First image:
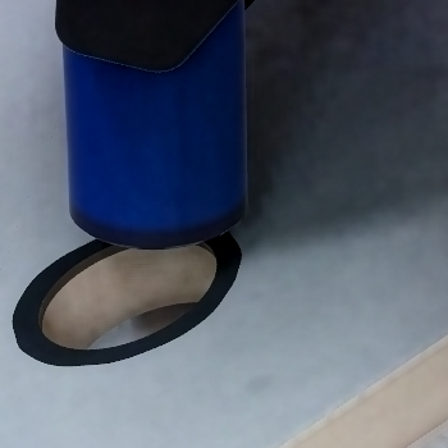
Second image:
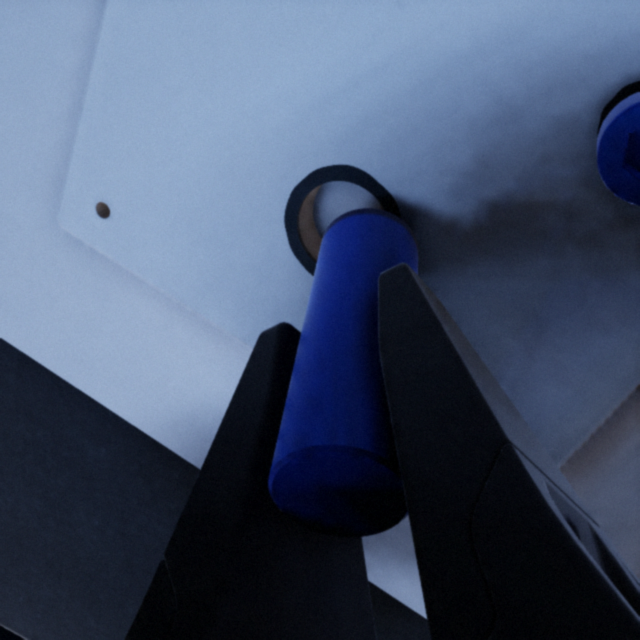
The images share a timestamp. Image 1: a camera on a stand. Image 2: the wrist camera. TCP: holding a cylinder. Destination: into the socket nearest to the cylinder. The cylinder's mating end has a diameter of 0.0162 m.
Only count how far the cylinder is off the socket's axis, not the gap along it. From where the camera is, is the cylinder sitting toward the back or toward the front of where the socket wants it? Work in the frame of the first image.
back

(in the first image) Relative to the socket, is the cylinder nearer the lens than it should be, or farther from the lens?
Farther

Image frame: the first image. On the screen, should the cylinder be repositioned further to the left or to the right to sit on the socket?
It should be repositioned further to the left.

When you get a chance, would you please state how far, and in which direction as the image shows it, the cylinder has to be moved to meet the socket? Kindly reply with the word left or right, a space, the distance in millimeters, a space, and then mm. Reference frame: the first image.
left 5.4 mm

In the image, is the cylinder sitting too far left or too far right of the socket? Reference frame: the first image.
Right

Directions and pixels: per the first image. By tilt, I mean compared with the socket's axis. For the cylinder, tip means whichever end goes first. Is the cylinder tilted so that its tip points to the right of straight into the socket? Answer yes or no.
no

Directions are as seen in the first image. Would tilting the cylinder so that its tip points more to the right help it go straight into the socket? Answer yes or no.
yes
